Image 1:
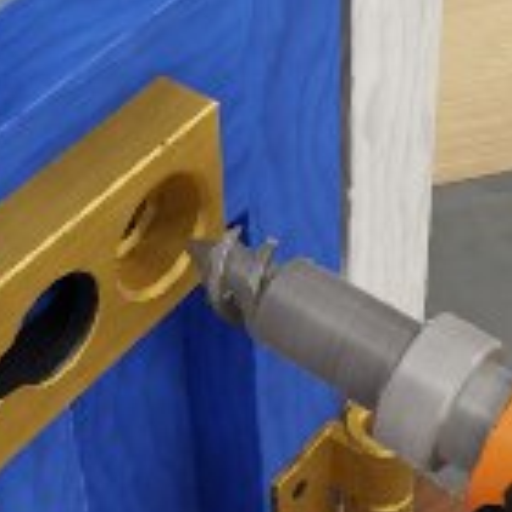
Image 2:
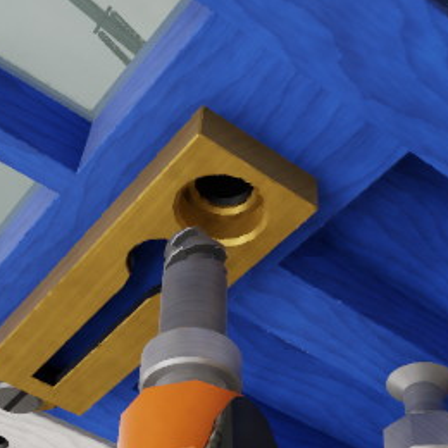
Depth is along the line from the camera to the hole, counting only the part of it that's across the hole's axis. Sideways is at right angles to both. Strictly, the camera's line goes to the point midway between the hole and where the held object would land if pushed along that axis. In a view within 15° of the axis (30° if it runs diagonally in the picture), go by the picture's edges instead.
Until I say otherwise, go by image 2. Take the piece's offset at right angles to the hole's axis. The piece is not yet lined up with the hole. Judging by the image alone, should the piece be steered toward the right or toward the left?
Toward the right
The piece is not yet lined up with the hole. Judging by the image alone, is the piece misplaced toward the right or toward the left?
Toward the left
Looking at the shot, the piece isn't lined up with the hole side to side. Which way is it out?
Left
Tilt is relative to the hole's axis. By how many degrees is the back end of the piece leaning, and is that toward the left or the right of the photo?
3.9°, toward the right.
